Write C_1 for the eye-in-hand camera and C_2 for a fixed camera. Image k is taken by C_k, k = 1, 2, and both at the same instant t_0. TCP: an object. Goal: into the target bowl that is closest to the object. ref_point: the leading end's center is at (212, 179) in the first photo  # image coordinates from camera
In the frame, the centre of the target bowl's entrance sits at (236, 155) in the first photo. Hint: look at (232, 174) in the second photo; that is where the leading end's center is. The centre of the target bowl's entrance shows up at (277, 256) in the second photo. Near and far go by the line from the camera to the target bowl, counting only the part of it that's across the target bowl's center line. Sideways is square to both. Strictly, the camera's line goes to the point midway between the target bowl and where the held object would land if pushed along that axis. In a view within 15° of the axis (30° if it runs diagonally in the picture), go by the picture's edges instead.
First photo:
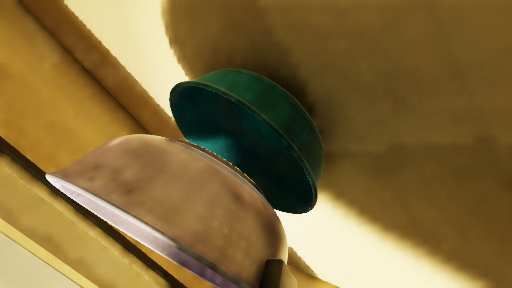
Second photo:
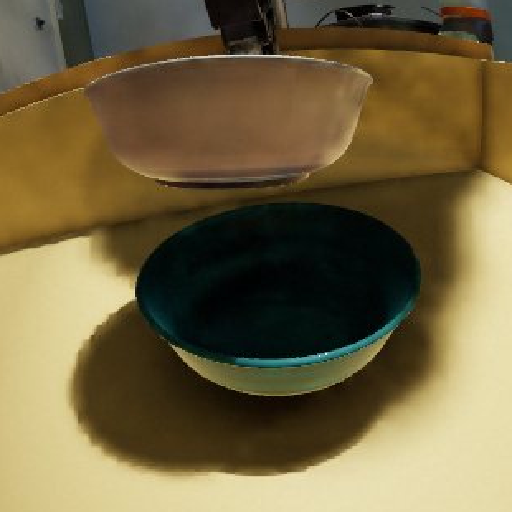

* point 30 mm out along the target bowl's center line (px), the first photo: (207, 190)
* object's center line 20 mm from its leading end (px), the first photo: (191, 212)
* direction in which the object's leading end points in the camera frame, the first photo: [0.45, -0.76, 0.47]
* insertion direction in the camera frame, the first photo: [0.57, -0.69, 0.45]
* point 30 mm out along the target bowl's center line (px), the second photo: (270, 187)
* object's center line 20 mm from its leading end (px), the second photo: (230, 128)
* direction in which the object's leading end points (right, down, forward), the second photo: [0.06, 0.92, 0.40]
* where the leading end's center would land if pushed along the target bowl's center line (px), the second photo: (240, 236)
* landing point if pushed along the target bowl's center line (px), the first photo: (246, 140)

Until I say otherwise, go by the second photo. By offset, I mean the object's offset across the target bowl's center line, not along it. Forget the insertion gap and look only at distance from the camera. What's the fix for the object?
Move it toward the camera.

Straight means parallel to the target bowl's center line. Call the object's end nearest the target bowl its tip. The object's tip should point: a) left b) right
b

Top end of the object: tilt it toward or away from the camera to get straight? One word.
toward

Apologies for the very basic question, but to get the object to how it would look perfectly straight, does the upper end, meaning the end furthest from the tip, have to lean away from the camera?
No
